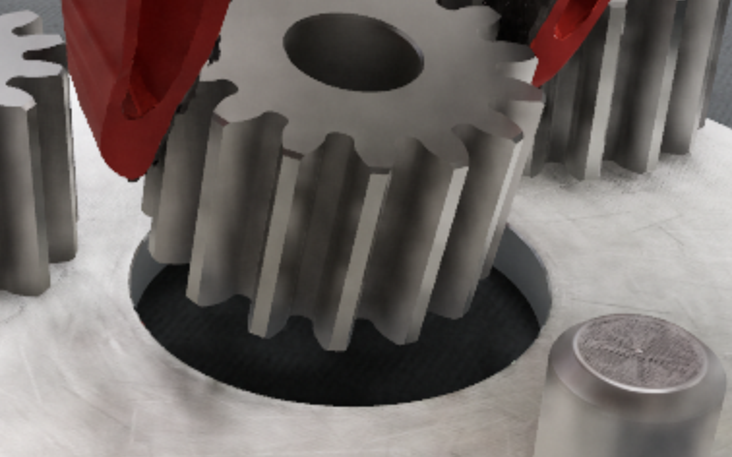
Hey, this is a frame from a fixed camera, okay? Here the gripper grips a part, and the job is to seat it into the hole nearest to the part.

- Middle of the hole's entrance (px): [337, 275]
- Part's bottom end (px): [315, 229]
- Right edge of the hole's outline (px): [550, 284]
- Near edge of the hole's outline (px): [332, 405]
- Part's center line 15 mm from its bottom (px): [336, 129]
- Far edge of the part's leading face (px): [323, 128]
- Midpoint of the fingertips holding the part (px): [338, 130]
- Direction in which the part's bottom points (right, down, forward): [-0.09, 0.74, 0.66]
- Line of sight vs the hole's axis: 56 degrees
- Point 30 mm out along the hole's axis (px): [348, 49]
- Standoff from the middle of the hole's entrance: 5.5 mm
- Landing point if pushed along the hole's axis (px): [313, 267]
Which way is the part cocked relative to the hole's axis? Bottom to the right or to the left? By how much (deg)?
8 degrees left
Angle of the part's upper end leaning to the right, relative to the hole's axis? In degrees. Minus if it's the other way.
8
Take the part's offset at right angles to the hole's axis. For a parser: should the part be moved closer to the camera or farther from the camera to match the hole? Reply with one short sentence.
It should be moved closer to the camera.
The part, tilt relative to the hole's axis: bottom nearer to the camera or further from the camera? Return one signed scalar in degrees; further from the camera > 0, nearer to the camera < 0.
7
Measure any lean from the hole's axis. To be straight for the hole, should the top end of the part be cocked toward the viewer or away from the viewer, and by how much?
Away from the viewer, 7°
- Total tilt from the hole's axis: 10 degrees
